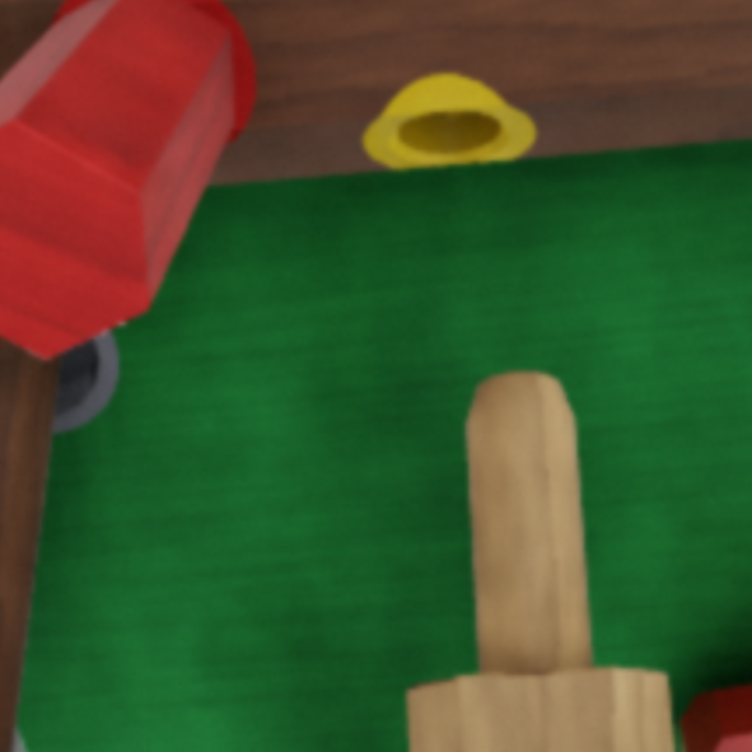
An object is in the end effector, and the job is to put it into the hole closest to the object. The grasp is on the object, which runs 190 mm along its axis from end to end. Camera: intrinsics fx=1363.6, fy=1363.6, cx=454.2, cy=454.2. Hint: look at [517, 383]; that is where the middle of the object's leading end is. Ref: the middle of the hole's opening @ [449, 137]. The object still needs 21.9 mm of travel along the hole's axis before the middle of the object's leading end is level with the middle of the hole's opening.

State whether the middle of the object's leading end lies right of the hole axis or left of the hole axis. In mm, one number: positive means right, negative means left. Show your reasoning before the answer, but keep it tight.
Leading end at [517, 383], hole at [449, 137]
Gap along the axis ≈ 21.9 mm
Pushed straight in, it lands at [500, 110]
Its miss has a component of 52.8 px right
Scale that way ≈ 12.61 px/mm
Offset = 52.8 / 12.61 = 4.2 mm
Answer: 4.2
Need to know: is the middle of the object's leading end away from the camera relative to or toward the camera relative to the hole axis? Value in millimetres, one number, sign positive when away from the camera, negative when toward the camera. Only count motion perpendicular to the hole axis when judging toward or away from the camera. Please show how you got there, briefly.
Leading end at [517, 383], hole at [449, 137]
Gap along the axis ≈ 21.9 mm
Pushed straight in, it lands at [500, 110]
Its miss has a component of 23.7 px toward the camera
Scale that way ≈ 5.54 px/mm
Offset = 23.7 / 5.54 = 4.3 mm
Answer: -4.3
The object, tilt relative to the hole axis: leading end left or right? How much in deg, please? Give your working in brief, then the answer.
Leading end at [517, 383]
20 mm back along its center line: [534, 652]
If it were straight, that would be at [534, 653]
The difference has a component of 0.1 px left
At about 14.1 px/mm, that's 0.1 / 14.1 = 0.0 mm
Its back end leans asin(0.0 / 20) = 0° that way
Answer: 0°
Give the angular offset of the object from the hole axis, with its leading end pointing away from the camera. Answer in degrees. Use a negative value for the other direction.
4
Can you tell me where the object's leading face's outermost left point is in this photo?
[470, 386]
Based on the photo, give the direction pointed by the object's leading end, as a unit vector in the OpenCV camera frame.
[-0.05, -0.96, 0.27]
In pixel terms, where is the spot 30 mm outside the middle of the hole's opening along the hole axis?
[469, 503]
